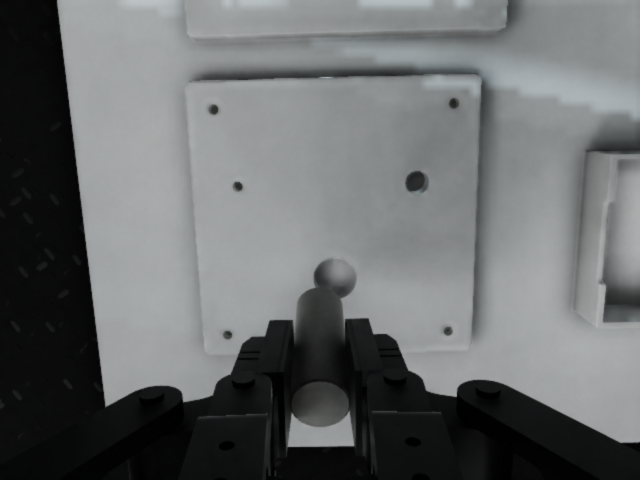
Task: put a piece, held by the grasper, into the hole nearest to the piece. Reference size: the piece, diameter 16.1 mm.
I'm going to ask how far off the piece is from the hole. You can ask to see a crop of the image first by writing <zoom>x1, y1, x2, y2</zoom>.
<zoom>230, 230, 430, 430</zoom>
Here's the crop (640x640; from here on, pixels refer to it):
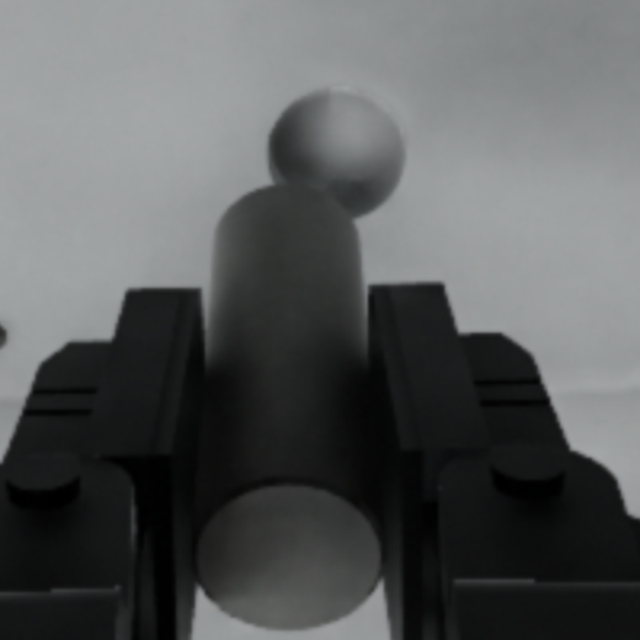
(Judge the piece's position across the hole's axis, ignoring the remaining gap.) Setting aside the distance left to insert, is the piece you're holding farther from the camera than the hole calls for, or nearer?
Farther
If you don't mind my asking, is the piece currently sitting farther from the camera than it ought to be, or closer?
farther
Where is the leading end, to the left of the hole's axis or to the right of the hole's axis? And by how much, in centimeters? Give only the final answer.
0.6 cm left
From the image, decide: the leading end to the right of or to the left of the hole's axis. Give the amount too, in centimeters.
0.6 cm left
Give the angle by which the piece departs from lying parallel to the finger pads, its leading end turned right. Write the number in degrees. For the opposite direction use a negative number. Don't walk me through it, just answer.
0
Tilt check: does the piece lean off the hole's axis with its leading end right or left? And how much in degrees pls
1° left
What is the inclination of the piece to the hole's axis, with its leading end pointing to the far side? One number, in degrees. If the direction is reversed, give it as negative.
-12
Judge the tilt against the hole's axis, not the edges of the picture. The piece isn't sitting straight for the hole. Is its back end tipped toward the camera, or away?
Away
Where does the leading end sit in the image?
(286, 246)
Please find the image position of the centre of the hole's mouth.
(336, 154)
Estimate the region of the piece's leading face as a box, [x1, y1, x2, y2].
[212, 181, 360, 309]
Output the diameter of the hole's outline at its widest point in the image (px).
137
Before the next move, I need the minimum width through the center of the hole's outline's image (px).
131
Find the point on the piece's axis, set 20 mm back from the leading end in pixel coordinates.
(287, 352)
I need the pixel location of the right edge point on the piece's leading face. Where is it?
(360, 246)
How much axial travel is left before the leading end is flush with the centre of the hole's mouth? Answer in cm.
2.9 cm
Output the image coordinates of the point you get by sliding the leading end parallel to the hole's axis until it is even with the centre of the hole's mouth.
(290, 169)
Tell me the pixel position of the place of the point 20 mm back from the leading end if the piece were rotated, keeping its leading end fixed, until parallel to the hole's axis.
(283, 315)
